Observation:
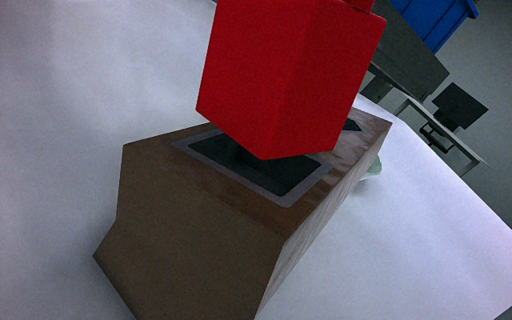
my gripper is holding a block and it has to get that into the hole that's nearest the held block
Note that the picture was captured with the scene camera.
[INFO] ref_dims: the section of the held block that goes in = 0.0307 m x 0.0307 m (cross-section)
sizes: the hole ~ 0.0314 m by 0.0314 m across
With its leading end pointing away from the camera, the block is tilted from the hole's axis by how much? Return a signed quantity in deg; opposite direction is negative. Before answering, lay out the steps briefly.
If it were straight, the block would be seen about 70° from end-on
It's seen about 71° from end-on
Its rear end leans 71 - 70 = 1° farther from the camera, so its leading end points closer to the camera
Answer: -1
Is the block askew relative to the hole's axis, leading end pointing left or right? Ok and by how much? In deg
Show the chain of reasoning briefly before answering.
Leading end at (264, 130)
30 mm back along its center line: (298, 23)
If it were straight, that would be at (297, 23)
The difference has a component of 0.7 px right
At about 3.93 px/mm, that's 0.7 / 3.93 = 0.2 mm
Its rear end leans asin(0.2 / 30) = 0° that way
Answer: 0°
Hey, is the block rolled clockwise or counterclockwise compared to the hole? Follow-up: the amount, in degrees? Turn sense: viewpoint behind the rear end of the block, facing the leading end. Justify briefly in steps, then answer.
Across its leading end, its midline runs from (234, 109) to (302, 155)
Matched to the hole, that would run from (223, 110) to (311, 152)
So it's rolled about 18° clockwise
Answer: 18° clockwise
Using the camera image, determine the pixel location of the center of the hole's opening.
(259, 155)
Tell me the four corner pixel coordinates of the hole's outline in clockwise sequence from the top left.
(185, 145), (244, 126), (322, 164), (281, 198)
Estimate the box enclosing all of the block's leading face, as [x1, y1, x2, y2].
[193, 109, 335, 161]
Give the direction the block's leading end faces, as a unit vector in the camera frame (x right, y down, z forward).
[-0.27, 0.87, 0.42]
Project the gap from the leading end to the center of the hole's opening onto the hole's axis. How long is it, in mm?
8.2 mm
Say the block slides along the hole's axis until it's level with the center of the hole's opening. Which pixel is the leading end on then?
(257, 154)
